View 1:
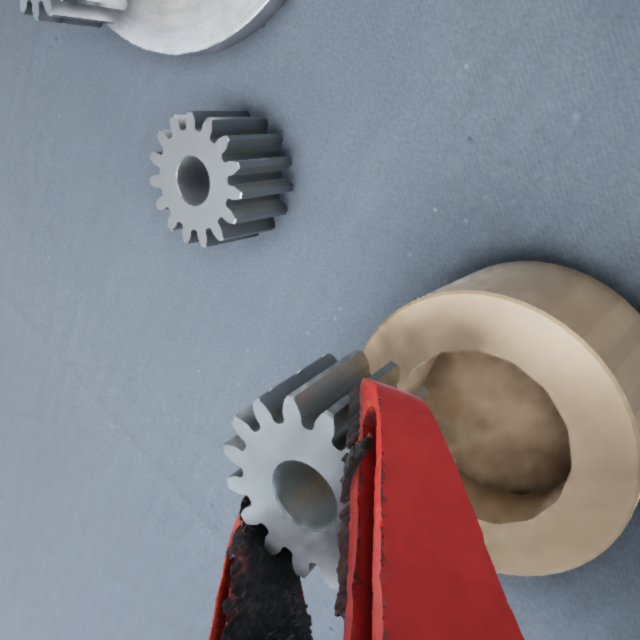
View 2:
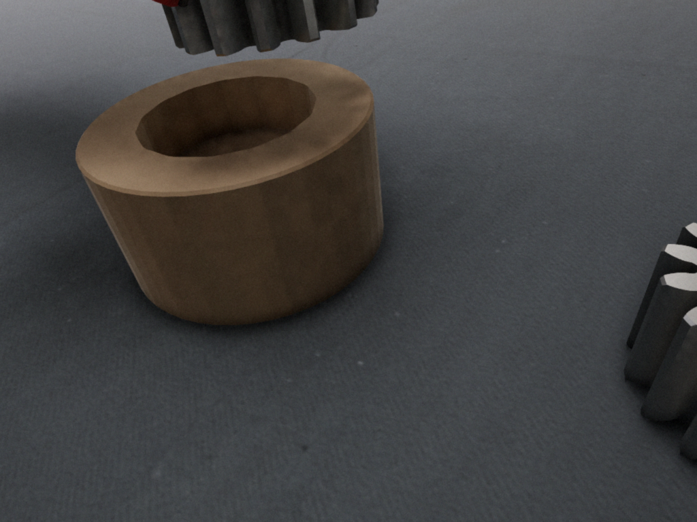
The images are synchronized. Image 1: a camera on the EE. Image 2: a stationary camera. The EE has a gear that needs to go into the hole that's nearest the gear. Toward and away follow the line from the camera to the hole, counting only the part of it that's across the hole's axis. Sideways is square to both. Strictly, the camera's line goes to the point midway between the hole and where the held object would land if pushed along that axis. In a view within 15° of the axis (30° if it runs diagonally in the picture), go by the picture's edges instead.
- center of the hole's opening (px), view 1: [475, 438]
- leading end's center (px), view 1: [368, 437]
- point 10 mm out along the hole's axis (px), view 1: [457, 455]
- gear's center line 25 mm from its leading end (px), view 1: [305, 495]
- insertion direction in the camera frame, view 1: [0.60, -0.25, 0.76]
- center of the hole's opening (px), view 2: [226, 111]
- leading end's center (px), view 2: [278, 23]
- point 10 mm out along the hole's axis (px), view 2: [215, 70]
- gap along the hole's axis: 1.97 cm
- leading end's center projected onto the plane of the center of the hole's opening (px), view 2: [294, 112]
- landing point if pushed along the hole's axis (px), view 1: [411, 406]
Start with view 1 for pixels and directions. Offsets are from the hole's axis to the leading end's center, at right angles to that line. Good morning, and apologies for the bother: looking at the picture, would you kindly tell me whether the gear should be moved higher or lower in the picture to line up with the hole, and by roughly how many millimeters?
Lower, by 15.3 mm
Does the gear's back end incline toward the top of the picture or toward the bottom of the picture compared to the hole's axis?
down
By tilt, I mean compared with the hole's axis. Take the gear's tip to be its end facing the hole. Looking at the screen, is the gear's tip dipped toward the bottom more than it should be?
No
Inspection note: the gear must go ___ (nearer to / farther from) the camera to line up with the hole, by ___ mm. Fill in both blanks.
Nearer to, 8.6 mm
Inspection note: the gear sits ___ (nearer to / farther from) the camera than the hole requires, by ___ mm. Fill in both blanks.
Farther from, 8.6 mm
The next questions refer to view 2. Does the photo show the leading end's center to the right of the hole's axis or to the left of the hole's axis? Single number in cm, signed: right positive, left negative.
1.55
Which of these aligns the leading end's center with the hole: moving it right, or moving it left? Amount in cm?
left, 1.55 cm
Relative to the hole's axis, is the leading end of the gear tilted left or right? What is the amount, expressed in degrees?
right, 2°
